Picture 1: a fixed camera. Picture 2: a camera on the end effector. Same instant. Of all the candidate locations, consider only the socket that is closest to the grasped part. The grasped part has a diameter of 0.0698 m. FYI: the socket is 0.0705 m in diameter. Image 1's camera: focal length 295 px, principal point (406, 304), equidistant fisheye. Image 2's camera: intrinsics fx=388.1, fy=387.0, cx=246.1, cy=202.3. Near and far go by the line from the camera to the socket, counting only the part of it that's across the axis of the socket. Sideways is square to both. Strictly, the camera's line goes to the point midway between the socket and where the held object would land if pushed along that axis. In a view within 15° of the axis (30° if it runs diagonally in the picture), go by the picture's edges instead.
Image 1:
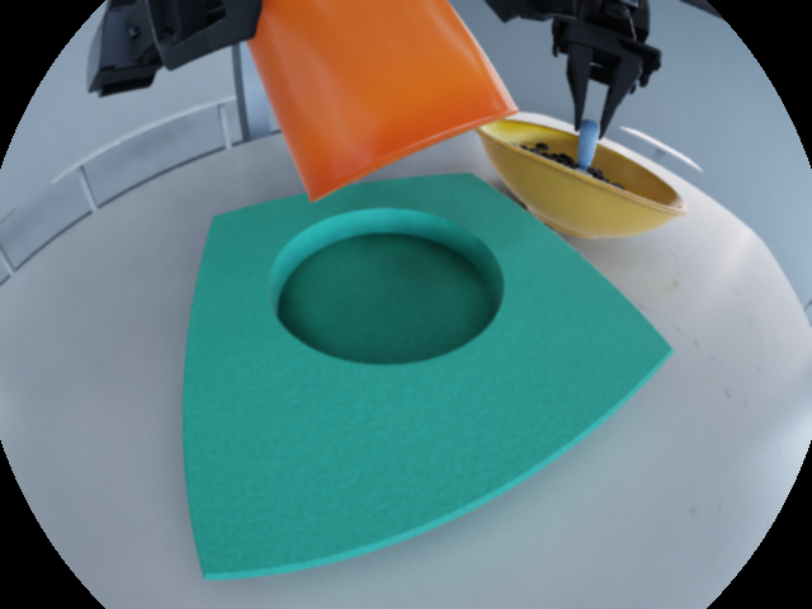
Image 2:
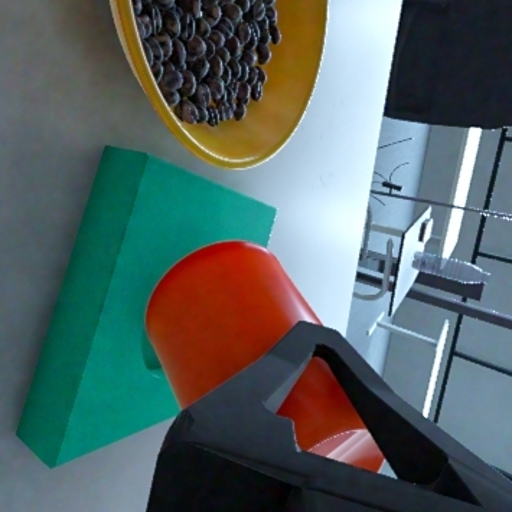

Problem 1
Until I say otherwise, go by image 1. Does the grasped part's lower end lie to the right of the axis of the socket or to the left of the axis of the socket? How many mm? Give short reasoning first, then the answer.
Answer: Leading end at (412, 152), socket at (386, 262)
Gap along the axis ≈ 26.9 mm
Pushed straight in, it lands at (408, 225)
Its miss has a component of 21.0 px to the right
Scale that way ≈ 3.07 px/mm
Offset = 21.0 / 3.07 = 6.8 mm
Final answer: right, 6.8 mm
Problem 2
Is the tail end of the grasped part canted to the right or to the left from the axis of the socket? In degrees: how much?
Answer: left, 27 degrees
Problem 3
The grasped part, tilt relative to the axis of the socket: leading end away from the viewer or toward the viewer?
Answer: toward
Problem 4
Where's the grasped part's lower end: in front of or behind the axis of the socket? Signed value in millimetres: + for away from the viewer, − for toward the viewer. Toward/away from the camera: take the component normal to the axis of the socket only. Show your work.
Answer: Image 1: leading end at (412, 152), socket at (386, 262)
Image 2: leading end at (219, 304), socket at (191, 314)
Let g be the gap along the axis, d the offset away from image 1's camera, and s the offset to the right in image 1
s ≈ 6.8 mm
In image 1 it looks 34.8 mm out along the axis: 0.79 g + 0.61 d - 0.03 s = 34.8
In image 2 it looks 10.3 mm out along the axis: 0.83 g - 0.55 d + 0.06 s = 10.3
Solving: g = 26.9 mm, d = 22.6 mm
Final answer: 22.6
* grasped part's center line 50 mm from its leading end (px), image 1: (345, 26)
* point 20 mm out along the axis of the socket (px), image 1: (386, 201)
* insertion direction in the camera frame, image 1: [-0.05, 0.70, 0.71]
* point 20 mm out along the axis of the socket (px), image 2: (220, 327)
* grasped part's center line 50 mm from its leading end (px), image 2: (267, 387)
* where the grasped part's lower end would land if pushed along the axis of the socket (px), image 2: (178, 287)
